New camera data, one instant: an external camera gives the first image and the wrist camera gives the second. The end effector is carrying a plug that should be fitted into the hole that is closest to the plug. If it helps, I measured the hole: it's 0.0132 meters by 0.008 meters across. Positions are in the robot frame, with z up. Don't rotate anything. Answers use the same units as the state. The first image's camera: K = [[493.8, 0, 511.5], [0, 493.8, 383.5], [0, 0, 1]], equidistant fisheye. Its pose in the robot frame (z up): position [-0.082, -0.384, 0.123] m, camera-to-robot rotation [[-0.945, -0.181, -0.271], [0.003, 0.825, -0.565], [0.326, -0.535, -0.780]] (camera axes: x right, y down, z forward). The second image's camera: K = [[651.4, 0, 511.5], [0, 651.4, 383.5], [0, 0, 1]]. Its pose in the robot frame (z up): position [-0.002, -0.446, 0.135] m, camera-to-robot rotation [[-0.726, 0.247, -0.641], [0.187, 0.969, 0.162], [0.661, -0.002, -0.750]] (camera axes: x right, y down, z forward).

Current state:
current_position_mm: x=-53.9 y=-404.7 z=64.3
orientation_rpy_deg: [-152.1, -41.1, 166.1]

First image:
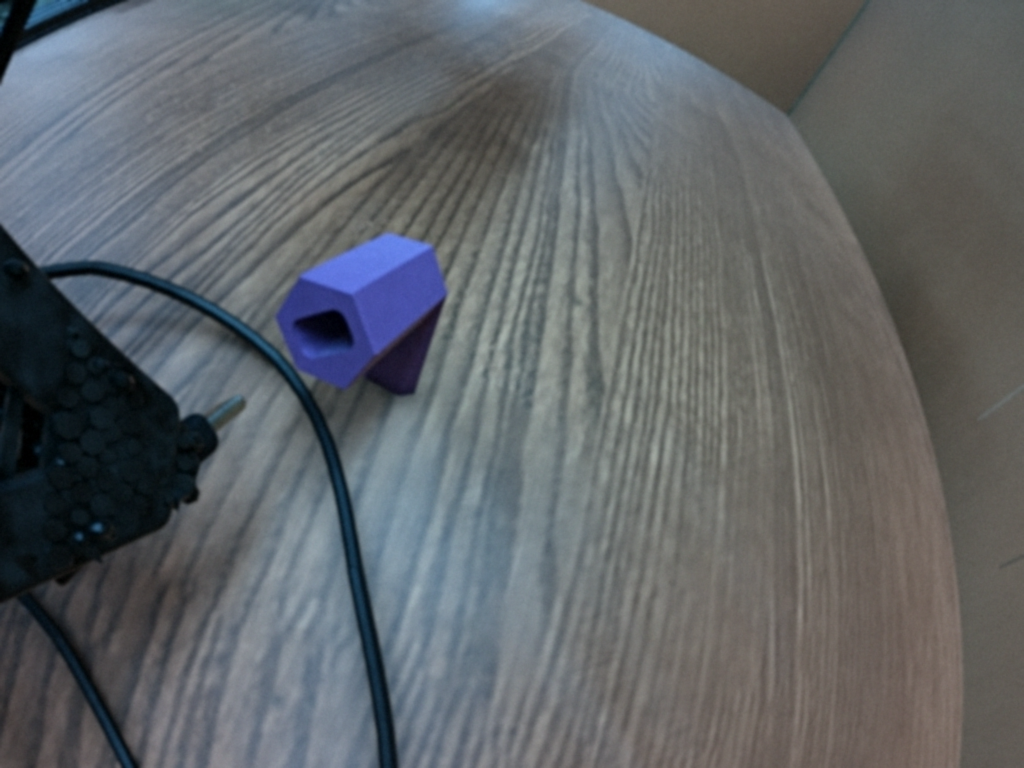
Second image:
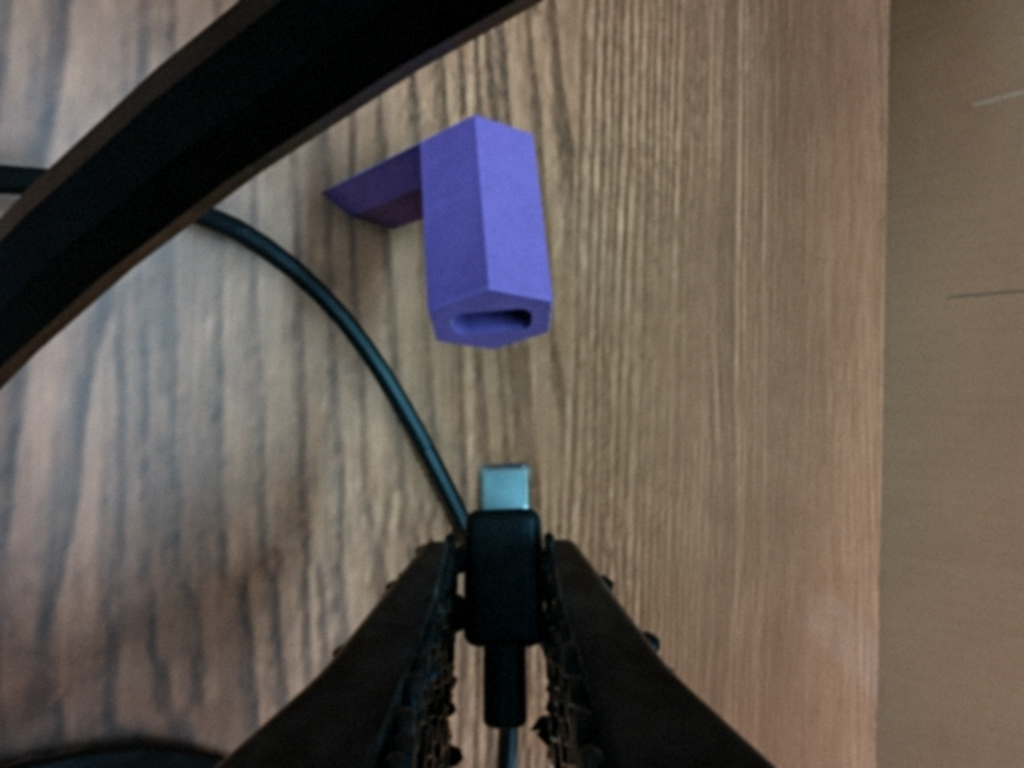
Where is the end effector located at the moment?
x=-53.9 y=-404.7 z=64.3

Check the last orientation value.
[-152.1, -41.1, 166.1]

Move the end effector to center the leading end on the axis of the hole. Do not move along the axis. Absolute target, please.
x=-53.6 y=-404.9 z=64.7
